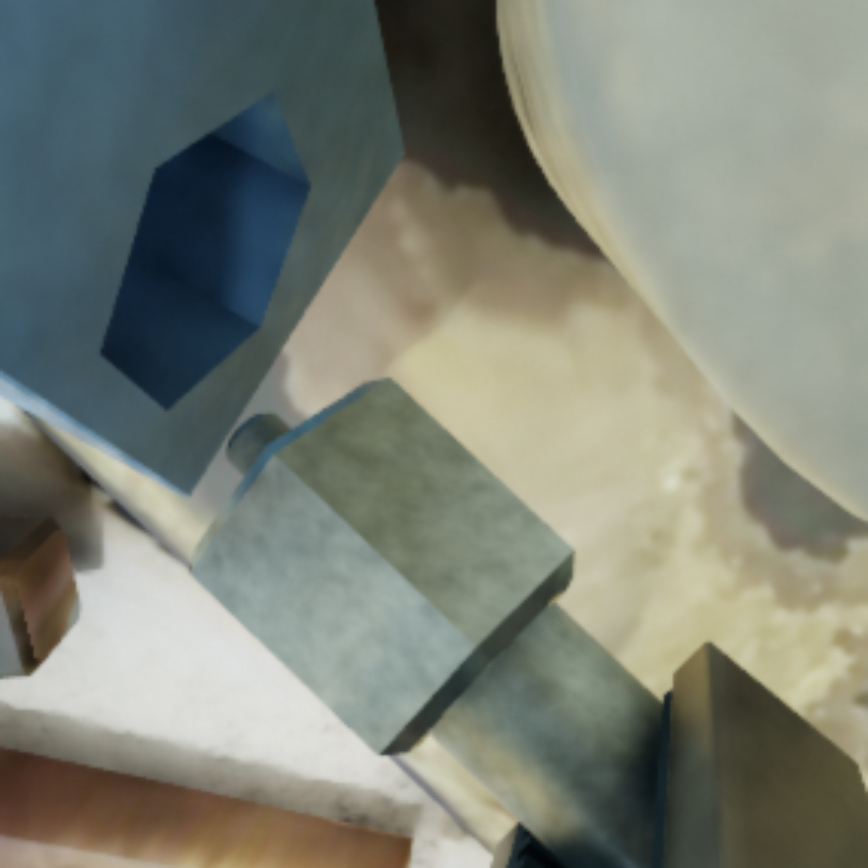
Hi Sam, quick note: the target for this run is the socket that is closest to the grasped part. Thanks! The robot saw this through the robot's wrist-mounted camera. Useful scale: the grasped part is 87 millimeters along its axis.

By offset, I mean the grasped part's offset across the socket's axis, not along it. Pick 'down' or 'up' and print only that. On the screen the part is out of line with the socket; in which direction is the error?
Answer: down

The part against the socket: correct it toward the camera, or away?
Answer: toward the camera

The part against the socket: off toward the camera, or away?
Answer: away

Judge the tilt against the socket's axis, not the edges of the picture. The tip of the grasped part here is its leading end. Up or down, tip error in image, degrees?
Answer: Up 14.6°

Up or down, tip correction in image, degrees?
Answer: Down 14.6°
